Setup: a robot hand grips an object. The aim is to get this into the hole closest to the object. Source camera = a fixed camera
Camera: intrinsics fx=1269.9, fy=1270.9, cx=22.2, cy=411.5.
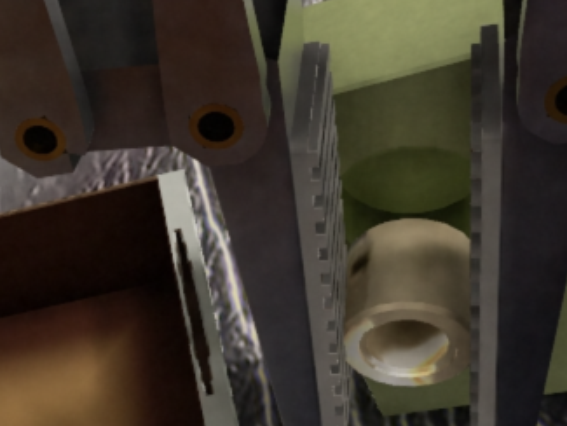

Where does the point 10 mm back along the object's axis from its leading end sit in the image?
(409, 312)
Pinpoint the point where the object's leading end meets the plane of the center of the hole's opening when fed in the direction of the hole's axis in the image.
(412, 232)
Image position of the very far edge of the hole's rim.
(409, 260)
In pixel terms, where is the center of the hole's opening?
(410, 205)
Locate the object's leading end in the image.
(411, 259)
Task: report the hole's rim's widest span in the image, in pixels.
165
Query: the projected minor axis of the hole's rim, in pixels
113
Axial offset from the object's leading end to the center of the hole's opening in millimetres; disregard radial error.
5.5 mm
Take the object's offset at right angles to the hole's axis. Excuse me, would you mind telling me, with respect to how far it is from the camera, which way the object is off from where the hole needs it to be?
Too far from the camera
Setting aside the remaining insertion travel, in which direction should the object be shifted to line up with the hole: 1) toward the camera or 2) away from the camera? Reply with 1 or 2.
1
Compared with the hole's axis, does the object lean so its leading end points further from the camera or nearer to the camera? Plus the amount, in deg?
1° nearer
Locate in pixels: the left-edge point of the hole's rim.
(328, 207)
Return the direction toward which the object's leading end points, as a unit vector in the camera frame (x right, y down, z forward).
[0.20, -0.82, 0.53]
